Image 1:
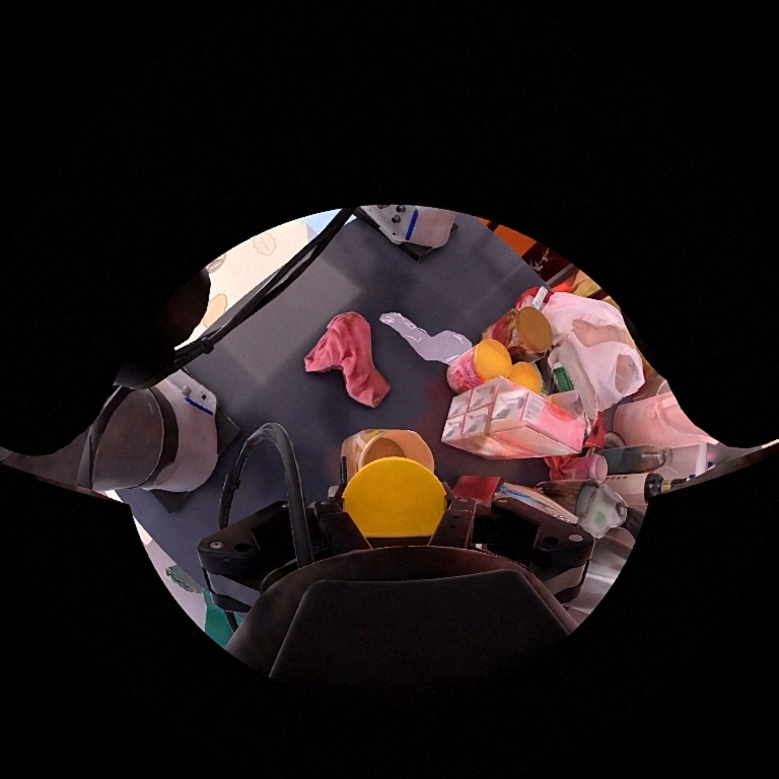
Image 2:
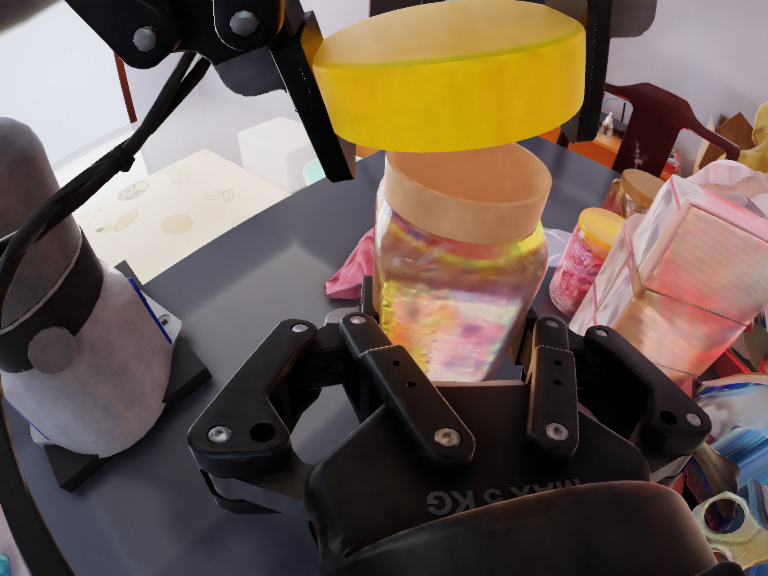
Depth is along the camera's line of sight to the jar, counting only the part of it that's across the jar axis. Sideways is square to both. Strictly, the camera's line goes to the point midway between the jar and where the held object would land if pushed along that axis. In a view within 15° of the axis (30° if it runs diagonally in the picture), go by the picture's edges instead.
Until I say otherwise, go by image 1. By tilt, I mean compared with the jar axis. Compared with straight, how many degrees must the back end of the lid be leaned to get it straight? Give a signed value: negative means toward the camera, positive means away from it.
+13°

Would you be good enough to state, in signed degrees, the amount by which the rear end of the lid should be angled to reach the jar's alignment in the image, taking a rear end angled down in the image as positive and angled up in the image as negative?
-9°

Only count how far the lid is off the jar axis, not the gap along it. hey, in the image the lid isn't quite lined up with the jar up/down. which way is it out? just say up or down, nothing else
down

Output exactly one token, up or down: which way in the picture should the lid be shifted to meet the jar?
up

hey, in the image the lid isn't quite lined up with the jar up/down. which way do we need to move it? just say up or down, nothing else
up

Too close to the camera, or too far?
Too close.
